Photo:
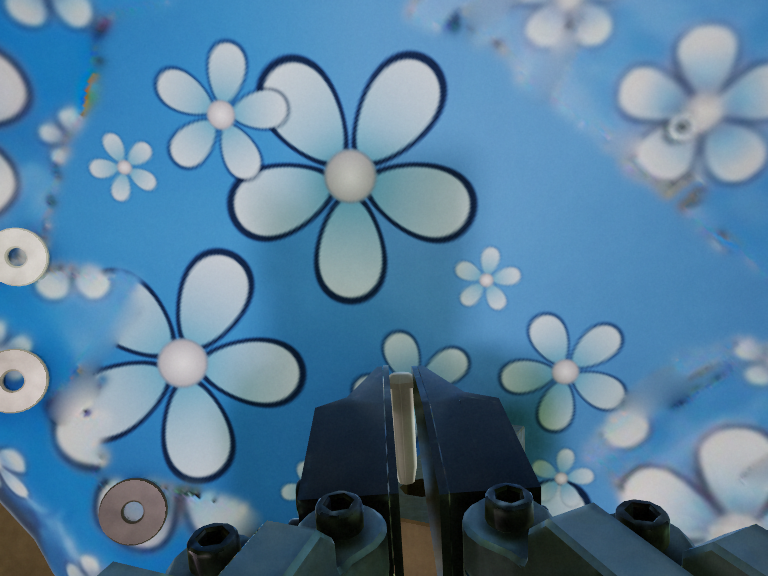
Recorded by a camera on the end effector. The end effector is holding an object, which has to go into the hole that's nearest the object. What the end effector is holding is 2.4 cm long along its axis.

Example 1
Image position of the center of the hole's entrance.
[422, 487]
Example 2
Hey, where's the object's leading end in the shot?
[406, 481]
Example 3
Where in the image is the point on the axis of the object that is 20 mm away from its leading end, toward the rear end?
[401, 390]
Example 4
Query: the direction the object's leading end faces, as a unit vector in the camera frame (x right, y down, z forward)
[0.06, 1.00, 0.07]
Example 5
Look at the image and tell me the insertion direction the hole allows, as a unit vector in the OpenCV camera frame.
[0.04, 1.00, 0.08]
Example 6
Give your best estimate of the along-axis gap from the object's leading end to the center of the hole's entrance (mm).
3 mm
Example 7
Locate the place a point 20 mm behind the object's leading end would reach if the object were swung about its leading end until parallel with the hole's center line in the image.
[403, 390]
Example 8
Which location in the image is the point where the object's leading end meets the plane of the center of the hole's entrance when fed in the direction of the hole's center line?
[407, 493]
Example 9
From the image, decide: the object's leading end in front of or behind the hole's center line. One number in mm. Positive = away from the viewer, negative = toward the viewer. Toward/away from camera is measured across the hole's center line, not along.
-3
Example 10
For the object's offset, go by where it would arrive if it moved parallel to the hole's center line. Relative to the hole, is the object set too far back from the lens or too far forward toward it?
Too far forward toward the lens, 3 mm.
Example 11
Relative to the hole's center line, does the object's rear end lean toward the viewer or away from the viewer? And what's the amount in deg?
away, 0.7°
